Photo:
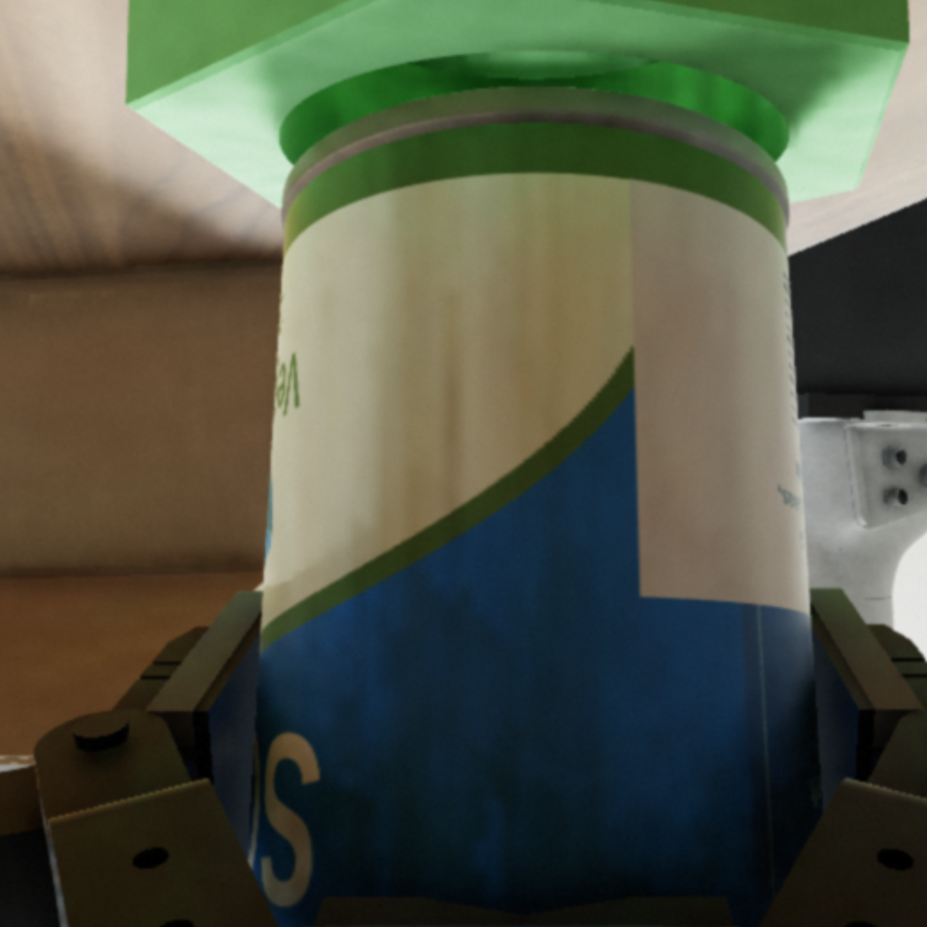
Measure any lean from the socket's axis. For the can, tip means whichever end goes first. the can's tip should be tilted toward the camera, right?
yes

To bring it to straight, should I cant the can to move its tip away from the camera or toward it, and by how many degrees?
Tip toward the camera, 9.9°

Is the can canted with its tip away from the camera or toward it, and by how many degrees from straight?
Tip away from the camera, 9.9°
